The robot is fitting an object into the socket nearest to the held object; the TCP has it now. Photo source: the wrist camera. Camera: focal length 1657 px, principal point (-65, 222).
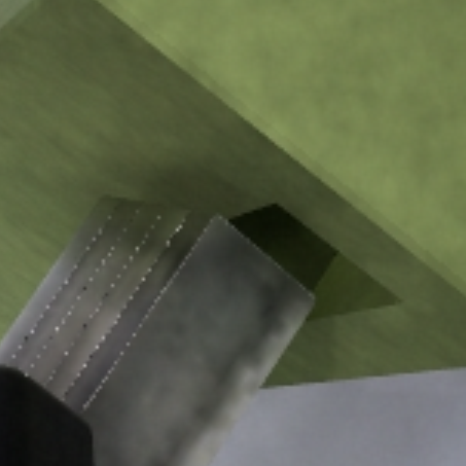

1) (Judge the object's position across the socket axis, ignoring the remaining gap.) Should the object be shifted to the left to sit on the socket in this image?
No
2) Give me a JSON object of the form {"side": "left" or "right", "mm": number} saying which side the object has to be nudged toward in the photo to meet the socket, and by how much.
{"side": "right", "mm": 5.4}
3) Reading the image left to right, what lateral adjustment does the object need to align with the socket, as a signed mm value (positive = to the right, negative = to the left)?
+5.4 mm
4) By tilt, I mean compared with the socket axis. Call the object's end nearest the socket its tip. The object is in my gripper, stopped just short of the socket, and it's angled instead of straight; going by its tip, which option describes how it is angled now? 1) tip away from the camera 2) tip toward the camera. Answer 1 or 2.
2
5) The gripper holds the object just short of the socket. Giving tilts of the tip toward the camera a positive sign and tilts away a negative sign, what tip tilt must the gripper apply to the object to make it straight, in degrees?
-5°
